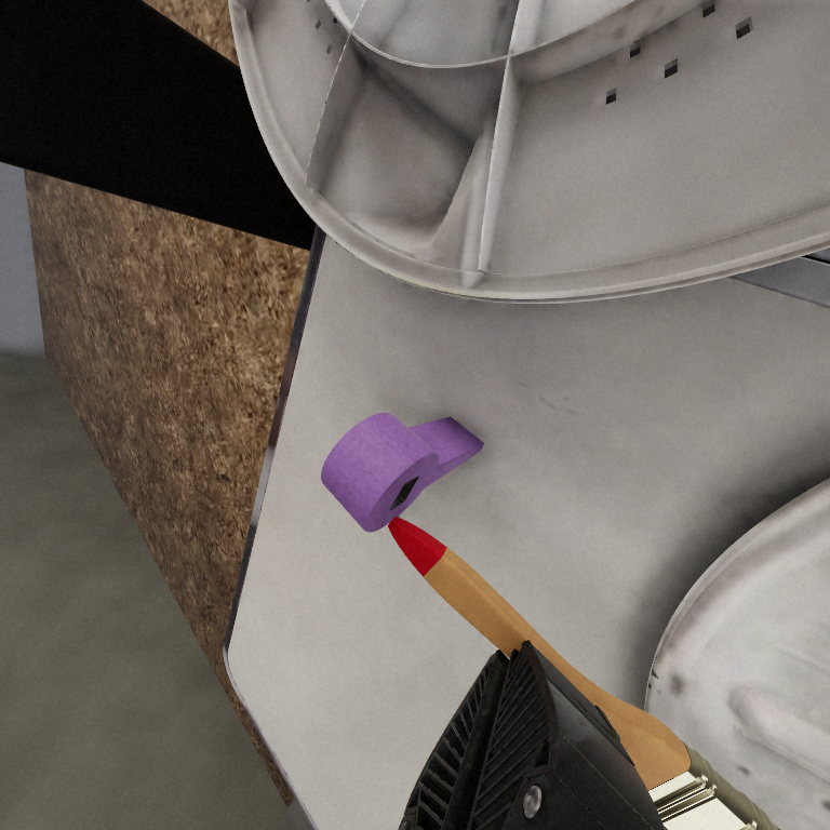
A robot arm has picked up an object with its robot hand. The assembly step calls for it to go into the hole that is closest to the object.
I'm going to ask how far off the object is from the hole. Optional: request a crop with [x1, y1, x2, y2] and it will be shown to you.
[290, 430, 460, 600]
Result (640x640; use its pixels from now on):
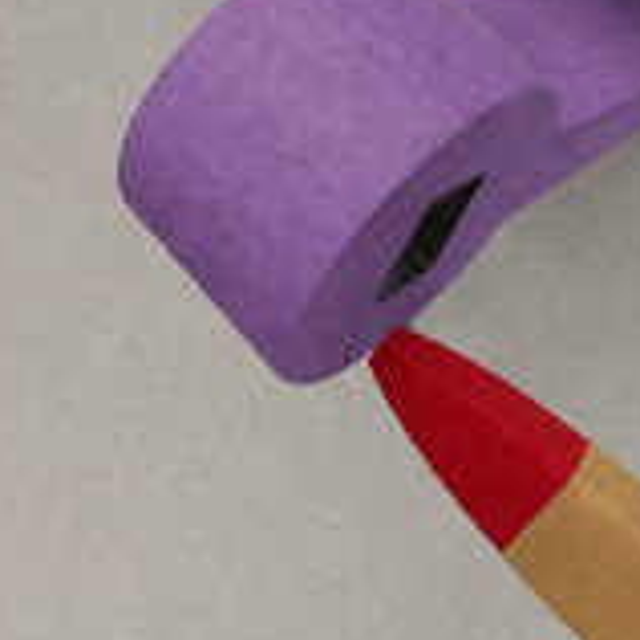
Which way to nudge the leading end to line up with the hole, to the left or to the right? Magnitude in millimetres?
right, 9.9 mm
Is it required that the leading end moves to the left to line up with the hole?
no
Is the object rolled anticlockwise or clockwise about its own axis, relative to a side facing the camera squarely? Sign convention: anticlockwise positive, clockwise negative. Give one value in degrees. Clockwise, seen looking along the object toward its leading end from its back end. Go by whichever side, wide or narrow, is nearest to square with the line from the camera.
35
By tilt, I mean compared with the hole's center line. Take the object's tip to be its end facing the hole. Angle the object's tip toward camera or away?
away
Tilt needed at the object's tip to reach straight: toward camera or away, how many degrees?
Away, 12°
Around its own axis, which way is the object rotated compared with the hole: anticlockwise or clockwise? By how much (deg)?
clockwise, 11°
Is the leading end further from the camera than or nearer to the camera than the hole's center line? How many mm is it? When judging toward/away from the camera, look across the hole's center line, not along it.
further, 0.4 mm
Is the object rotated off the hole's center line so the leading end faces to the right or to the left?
left
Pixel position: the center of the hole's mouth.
[430, 238]
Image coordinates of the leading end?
[381, 342]
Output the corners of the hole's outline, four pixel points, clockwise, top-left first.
[430, 206], [481, 178], [430, 266], [378, 298]
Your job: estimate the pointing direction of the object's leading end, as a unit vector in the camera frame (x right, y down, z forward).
[-0.75, -0.64, 0.18]
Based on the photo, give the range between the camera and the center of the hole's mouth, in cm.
12.2 cm
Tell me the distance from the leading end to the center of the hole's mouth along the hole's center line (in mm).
3.4 mm
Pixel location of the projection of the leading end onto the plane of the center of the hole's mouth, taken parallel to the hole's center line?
[357, 316]
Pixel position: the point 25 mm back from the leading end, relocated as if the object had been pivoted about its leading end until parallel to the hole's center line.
[580, 554]
